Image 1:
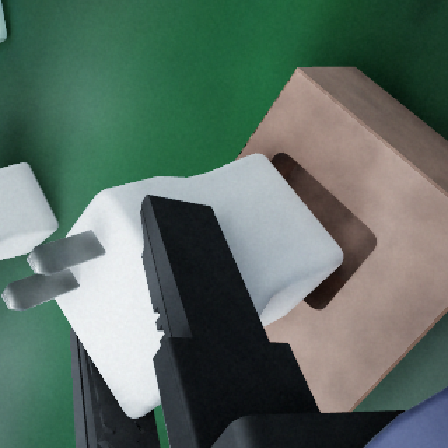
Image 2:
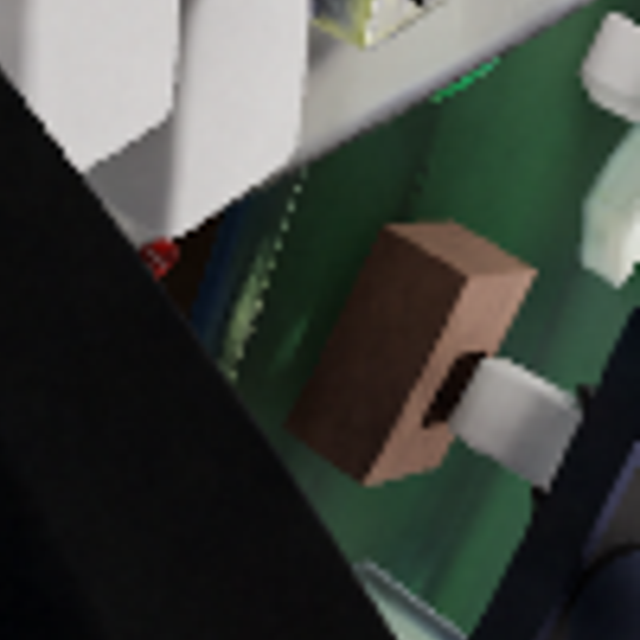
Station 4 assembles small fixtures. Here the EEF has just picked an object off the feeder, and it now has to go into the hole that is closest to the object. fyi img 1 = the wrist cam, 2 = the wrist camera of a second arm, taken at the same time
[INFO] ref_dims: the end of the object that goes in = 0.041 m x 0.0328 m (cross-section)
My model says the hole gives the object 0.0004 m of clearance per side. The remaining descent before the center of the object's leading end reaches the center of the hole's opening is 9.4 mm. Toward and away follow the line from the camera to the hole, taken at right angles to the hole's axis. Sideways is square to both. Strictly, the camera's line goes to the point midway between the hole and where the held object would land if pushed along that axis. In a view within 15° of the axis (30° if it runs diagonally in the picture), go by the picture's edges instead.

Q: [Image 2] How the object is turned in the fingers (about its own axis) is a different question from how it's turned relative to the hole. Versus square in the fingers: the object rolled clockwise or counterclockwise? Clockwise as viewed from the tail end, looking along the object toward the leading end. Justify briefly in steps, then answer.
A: Across its leading end, its midline runs from (457, 430) to (494, 358)
Square in the fingers, that would run from (459, 430) to (492, 358)
So it's rolled about 8° clockwise
Answer: Clockwise

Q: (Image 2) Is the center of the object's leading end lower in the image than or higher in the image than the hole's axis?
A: Higher

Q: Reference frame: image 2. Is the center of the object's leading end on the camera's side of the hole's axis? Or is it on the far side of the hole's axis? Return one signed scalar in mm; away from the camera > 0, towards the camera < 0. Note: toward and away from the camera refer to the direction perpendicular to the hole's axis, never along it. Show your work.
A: Image 2: leading end at (476, 394), hole at (454, 389)
Image 1: leading end at (271, 233), hole at (299, 230)
Let g be the gap along the axis, d the offset away from image 2's camera, and s the offset downward in image 2
s ≈ -3.0 mm
In image 2 it looks 10.0 mm out along the axis: 0.95 g + 0.32 d = 10.0
In image 1 it looks -3.3 mm across the axis (down is positive): -0.99 d - 0.1 s = -3.3
Solving: g = 9.3 mm, d = 3.6 mm
Answer: 3.6

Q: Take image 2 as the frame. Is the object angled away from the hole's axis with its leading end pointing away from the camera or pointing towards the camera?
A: Towards

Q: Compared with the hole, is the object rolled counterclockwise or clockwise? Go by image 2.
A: Clockwise

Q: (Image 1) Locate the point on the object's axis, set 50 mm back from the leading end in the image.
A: (156, 286)

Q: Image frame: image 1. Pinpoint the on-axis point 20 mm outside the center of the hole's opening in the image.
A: (268, 248)

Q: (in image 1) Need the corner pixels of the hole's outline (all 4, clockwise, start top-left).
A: (280, 147), (382, 239), (318, 315), (227, 223)

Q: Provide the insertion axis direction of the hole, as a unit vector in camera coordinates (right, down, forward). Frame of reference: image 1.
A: [0.48, -0.08, 0.88]

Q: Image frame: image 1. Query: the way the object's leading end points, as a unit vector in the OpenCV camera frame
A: [0.53, -0.08, 0.85]

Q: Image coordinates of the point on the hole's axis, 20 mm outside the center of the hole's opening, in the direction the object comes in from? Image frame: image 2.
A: (487, 411)

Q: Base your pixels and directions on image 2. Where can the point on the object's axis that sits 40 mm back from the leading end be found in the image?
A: (546, 434)

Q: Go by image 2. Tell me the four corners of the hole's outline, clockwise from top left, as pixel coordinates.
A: (454, 355), (490, 349), (453, 421), (416, 430)

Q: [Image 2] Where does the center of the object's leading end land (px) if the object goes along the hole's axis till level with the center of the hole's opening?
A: (460, 384)

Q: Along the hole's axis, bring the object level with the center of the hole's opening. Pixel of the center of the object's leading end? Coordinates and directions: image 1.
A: (286, 226)

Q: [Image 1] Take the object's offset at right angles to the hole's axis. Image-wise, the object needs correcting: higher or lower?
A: Lower

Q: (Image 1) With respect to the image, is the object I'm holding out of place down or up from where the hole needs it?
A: up
